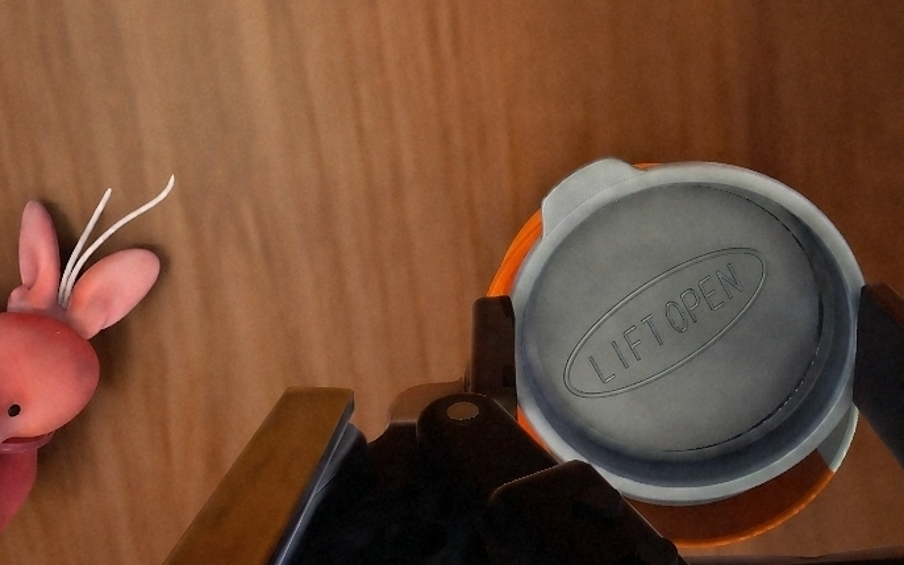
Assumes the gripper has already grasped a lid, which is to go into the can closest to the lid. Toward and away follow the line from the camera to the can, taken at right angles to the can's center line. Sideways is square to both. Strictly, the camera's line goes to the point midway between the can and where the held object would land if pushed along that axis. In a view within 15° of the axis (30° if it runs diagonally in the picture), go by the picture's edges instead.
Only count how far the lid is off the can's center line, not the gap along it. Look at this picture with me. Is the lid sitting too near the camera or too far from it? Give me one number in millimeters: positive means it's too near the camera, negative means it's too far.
+20.7 mm
